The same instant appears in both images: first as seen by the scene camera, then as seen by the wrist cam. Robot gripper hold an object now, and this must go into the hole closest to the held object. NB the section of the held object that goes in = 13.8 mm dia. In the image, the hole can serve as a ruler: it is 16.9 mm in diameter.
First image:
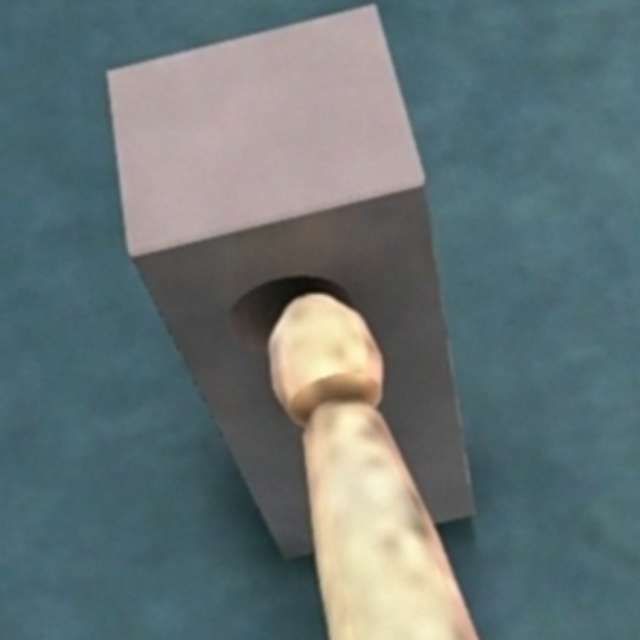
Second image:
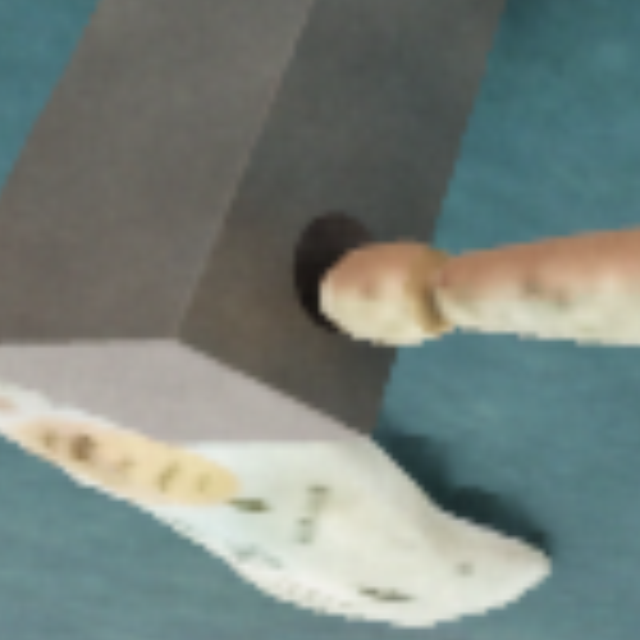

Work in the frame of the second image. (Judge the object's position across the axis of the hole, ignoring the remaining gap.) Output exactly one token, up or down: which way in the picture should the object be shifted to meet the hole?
up
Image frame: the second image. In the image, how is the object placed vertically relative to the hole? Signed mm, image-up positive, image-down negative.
-3.0 mm
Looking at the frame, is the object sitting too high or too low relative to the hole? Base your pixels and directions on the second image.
Too low
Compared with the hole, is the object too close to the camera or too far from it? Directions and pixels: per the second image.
Too close
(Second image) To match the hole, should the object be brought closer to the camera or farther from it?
Farther
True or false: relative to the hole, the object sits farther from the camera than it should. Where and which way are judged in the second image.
False
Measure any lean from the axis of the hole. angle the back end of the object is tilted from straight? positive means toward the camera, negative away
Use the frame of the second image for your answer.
+4°
